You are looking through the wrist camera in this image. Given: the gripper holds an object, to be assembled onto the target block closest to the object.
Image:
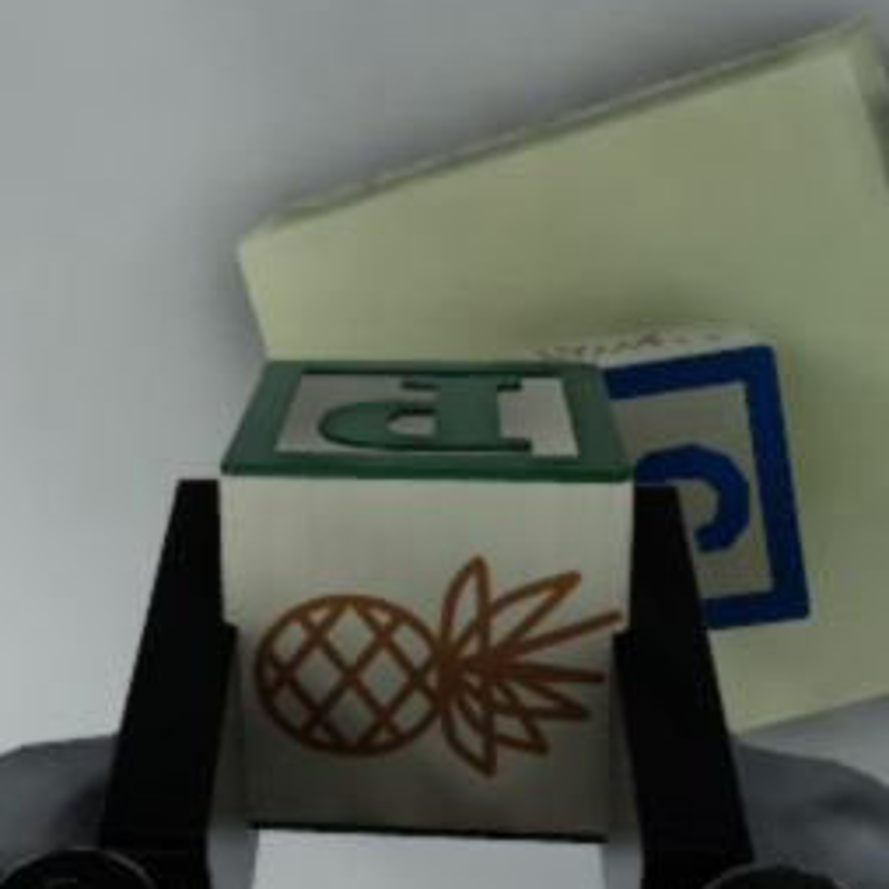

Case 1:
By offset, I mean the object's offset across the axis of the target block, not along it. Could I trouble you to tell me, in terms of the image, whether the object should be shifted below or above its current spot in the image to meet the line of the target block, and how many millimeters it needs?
Below, 3 mm

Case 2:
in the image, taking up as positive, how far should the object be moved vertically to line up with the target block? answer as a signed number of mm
-3 mm

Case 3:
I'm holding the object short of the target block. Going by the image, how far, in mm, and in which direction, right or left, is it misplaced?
22 mm, left

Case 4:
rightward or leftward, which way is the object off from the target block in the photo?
leftward

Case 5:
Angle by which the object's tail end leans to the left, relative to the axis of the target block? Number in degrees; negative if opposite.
-1

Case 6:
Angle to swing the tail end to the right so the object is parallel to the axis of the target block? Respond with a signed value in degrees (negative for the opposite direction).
-1

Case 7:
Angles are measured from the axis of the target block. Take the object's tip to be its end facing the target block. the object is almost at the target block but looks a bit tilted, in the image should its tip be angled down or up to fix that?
its tip should be angled down.

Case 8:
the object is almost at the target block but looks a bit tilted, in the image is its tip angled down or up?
its tip is angled up.

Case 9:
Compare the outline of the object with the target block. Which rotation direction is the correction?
Counterclockwise

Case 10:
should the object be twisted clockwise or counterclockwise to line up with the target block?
counterclockwise

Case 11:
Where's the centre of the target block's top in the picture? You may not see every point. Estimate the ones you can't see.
(650, 501)

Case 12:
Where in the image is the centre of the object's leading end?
(430, 515)

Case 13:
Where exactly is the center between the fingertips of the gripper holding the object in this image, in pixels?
(426, 564)

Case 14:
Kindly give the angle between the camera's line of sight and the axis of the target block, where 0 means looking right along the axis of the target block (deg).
14

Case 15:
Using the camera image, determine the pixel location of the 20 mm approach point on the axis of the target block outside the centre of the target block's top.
(675, 548)

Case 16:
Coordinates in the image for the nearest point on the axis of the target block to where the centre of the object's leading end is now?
(679, 555)

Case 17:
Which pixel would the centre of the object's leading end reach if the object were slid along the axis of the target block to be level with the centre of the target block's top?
(436, 467)
